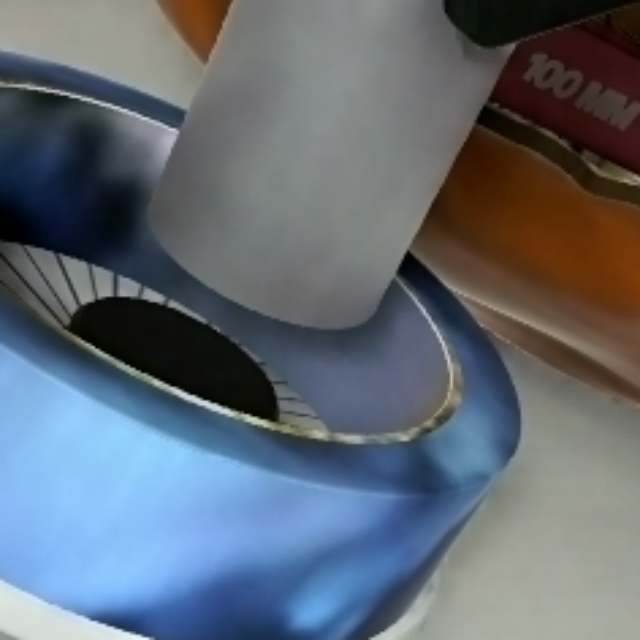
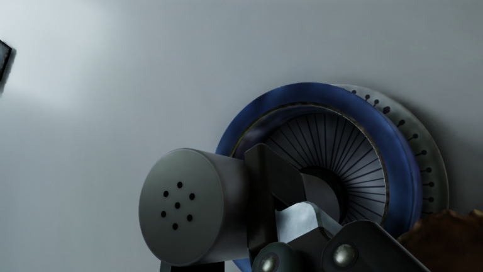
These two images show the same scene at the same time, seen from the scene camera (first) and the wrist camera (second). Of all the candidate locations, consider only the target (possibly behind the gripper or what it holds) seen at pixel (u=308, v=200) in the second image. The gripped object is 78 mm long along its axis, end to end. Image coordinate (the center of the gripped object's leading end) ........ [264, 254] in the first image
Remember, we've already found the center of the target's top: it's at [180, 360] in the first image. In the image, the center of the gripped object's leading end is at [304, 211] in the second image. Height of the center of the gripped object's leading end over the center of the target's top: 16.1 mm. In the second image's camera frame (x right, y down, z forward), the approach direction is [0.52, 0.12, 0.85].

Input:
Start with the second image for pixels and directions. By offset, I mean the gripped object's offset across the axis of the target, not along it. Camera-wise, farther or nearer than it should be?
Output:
Nearer
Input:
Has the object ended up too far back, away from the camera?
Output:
No
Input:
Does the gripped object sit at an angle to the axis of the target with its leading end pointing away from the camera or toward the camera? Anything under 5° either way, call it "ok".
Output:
ok
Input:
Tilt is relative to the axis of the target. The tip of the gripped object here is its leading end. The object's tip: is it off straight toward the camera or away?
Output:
Toward, by 3°.
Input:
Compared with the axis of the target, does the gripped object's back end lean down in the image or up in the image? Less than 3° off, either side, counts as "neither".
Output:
up
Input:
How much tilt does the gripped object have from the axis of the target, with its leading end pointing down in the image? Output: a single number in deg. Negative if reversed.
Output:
4
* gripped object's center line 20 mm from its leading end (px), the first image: [330, 112]
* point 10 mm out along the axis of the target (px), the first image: [213, 295]
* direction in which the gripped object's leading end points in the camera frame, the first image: [-0.37, 0.74, 0.56]
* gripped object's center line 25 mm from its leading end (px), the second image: [275, 210]
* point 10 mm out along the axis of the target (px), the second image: [300, 201]
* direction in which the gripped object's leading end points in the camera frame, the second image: [0.56, 0.17, 0.81]
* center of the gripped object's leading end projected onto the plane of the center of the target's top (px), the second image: [317, 210]
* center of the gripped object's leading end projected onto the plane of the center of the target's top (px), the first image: [209, 357]
